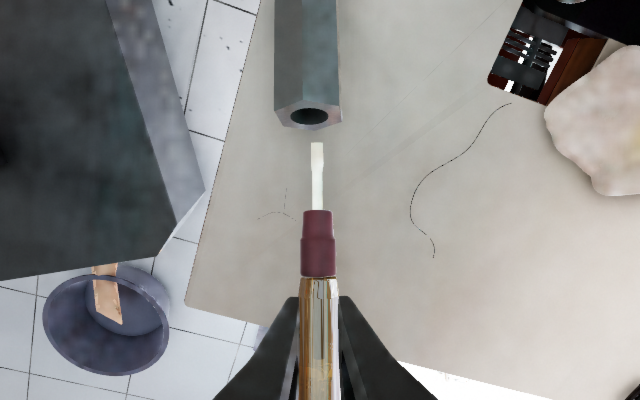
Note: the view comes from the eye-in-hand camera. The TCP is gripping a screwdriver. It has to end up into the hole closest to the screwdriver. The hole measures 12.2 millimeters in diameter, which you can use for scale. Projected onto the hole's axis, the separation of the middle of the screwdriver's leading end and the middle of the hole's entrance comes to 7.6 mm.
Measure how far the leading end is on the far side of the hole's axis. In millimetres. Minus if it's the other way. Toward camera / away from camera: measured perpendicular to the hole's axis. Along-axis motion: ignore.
3.1
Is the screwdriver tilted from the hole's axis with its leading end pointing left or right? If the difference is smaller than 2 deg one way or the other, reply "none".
none
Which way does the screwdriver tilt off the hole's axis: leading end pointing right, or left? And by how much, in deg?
0 deg
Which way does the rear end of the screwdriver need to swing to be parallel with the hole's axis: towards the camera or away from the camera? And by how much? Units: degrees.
Towards, 5 deg
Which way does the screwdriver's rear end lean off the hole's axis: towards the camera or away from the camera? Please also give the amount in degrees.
Away, 5 deg
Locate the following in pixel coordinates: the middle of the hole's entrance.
[309, 116]
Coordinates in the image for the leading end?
[316, 142]
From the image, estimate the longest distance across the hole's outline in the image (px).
39 px
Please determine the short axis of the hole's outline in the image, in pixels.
17 px
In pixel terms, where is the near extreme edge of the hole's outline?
[309, 108]
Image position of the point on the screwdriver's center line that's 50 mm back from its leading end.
[318, 302]
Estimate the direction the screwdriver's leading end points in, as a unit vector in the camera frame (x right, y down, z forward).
[-0.01, -0.99, 0.13]
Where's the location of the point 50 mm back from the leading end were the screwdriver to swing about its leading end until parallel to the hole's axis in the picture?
[320, 304]
